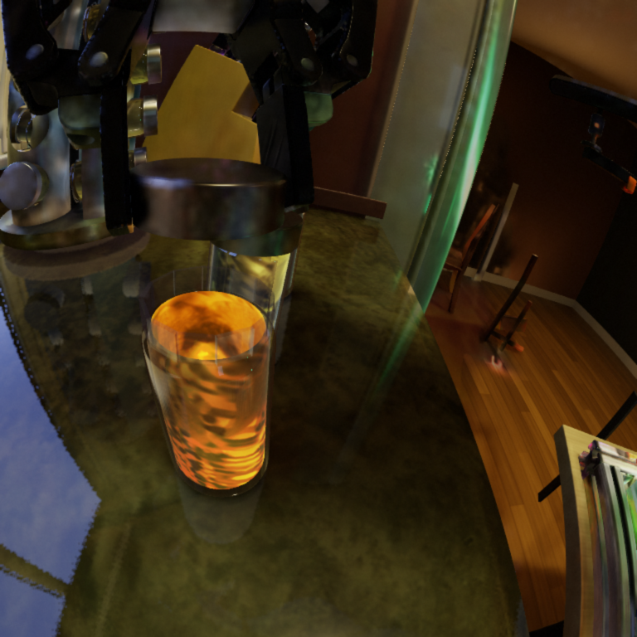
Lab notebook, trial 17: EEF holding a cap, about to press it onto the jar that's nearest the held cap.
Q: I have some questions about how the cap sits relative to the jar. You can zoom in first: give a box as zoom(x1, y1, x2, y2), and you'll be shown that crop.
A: zoom(80, 130, 370, 420)
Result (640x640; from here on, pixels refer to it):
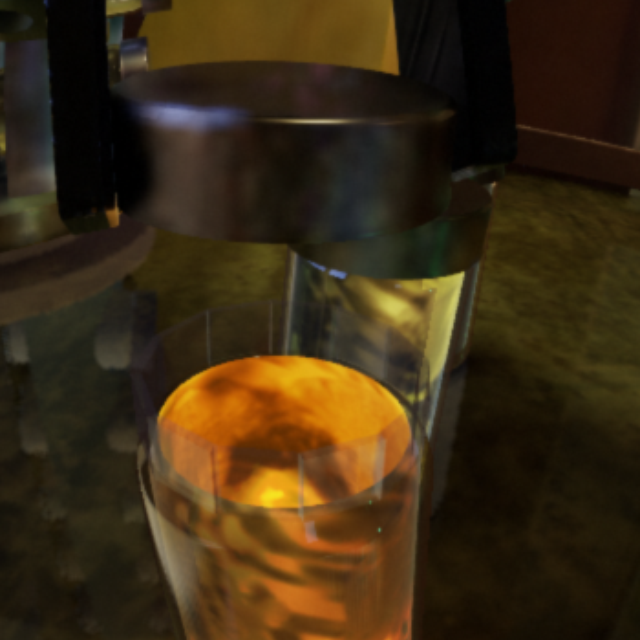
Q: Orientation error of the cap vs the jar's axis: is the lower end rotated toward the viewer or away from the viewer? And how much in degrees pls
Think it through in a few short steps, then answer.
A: Lower end at [280, 180]
10 mm back along its center line: [285, 105]
If it were straight, that would be at [286, 105]
The difference has a component of 0.1 px away from the viewer
At about 1.51 px/mm, that's 0.1 / 1.51 = 0.1 mm
Its top leans asin(0.1 / 10) = 1° that way, so its lower end points toward the viewer
Answer: toward, 1 deg
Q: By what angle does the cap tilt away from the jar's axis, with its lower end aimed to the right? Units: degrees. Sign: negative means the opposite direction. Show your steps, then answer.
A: Lower end at [280, 180]
10 mm back along its center line: [285, 105]
If it were straight, that would be at [286, 105]
The difference has a component of 1.2 px to the left
At about 7.84 px/mm, that's 1.2 / 7.84 = 0.2 mm
Its top leans asin(0.2 / 10) = 1° that way, so its lower end points to the right
Answer: 1
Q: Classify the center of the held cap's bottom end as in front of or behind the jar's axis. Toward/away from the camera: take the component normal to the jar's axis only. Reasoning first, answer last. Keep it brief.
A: Lower end at [280, 180], jar at [282, 364]
Gap along the axis ≈ 20.9 mm
Pushed straight on, it lands at [273, 322]
Its miss has a component of 41.4 px away from the viewer
Scale that way ≈ 3.62 px/mm
Offset = 41.4 / 3.62 = 11.4 mm
Answer: behind
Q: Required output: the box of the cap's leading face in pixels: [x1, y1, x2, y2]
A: [108, 140, 450, 244]
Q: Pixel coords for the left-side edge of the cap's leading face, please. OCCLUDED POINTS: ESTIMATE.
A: [109, 180]
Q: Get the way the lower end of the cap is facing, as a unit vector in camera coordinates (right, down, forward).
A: [-0.18, 0.82, 0.54]
